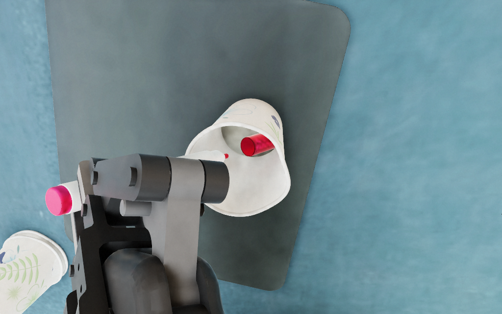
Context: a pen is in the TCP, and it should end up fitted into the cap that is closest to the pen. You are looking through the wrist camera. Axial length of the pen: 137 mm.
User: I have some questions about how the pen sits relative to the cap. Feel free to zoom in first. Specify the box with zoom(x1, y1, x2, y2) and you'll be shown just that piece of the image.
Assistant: zoom(180, 100, 280, 200)
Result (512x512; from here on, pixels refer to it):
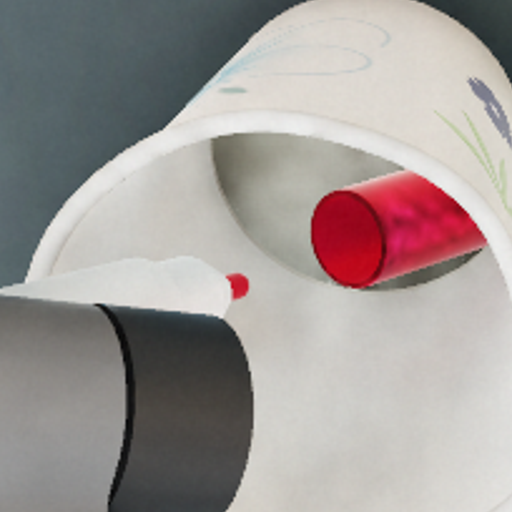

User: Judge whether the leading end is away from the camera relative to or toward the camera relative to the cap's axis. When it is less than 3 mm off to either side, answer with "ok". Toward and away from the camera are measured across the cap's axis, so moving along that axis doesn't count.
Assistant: ok

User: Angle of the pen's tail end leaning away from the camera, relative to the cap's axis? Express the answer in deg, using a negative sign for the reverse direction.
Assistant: -11

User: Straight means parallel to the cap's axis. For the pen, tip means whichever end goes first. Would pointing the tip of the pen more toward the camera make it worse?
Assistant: No

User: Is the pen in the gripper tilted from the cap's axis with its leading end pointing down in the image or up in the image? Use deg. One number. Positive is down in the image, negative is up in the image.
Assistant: 2

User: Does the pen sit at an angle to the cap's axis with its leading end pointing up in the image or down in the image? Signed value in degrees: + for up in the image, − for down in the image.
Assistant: -2
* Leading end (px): (242, 284)
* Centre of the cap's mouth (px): (347, 239)
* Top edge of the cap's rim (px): (333, 197)
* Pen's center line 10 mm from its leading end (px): (202, 294)

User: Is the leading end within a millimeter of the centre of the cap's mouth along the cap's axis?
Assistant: No
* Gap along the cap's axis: 23.1 mm
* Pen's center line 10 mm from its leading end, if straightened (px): (193, 299)
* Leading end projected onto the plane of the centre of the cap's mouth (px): (345, 251)
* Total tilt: 11°
